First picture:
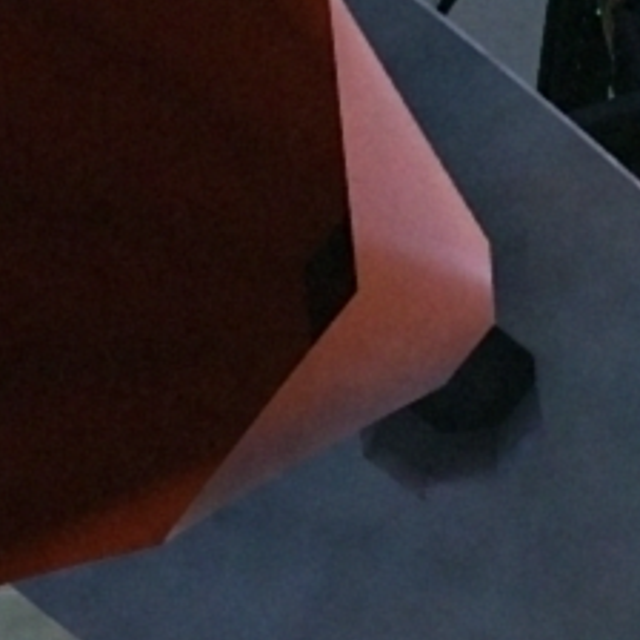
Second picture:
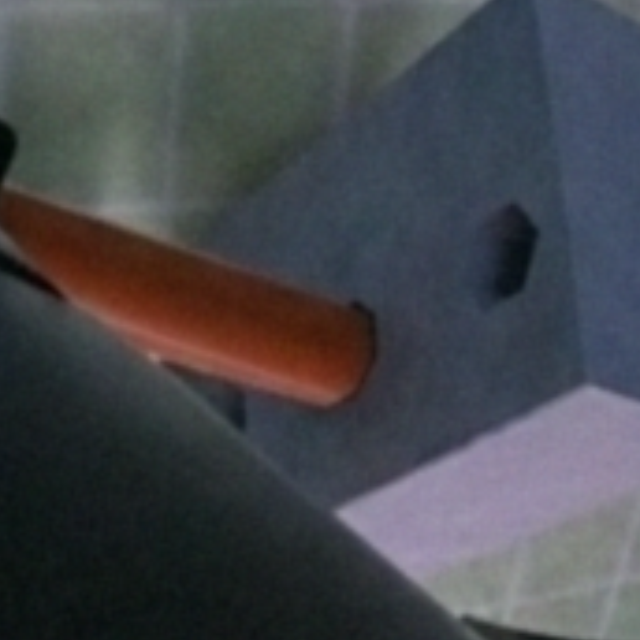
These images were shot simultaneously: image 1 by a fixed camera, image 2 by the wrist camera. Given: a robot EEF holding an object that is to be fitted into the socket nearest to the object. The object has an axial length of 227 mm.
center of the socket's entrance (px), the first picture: [448, 408]
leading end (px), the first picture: [397, 293]
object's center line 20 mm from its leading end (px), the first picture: [336, 277]
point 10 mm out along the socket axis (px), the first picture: [440, 435]
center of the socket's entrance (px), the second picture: [343, 353]
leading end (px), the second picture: [337, 354]
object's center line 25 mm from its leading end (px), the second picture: [221, 317]
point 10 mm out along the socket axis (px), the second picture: [298, 339]
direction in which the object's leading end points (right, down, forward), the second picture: [0.81, 0.33, 0.48]
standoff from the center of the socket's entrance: 9 mm
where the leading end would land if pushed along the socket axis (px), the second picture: [381, 368]
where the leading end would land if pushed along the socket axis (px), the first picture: [410, 284]
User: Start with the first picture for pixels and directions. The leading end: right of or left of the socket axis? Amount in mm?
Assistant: 3 mm left
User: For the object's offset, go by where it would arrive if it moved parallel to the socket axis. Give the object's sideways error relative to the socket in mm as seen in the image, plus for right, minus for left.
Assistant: -3 mm
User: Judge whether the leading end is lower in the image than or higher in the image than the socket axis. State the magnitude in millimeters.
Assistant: 12 mm higher
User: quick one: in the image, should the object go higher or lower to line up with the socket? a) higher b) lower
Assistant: b
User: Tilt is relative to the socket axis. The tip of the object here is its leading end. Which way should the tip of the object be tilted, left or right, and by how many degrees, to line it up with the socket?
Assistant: Left, 2.2 degrees
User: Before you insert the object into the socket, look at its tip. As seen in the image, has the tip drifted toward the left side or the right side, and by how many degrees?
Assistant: The right side, 2.2 degrees
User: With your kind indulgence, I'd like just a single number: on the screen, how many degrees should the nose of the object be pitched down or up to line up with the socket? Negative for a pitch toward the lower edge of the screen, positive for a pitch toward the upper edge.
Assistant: +8.3°
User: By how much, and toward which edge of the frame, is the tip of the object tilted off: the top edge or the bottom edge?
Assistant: 8.3° toward the bottom edge
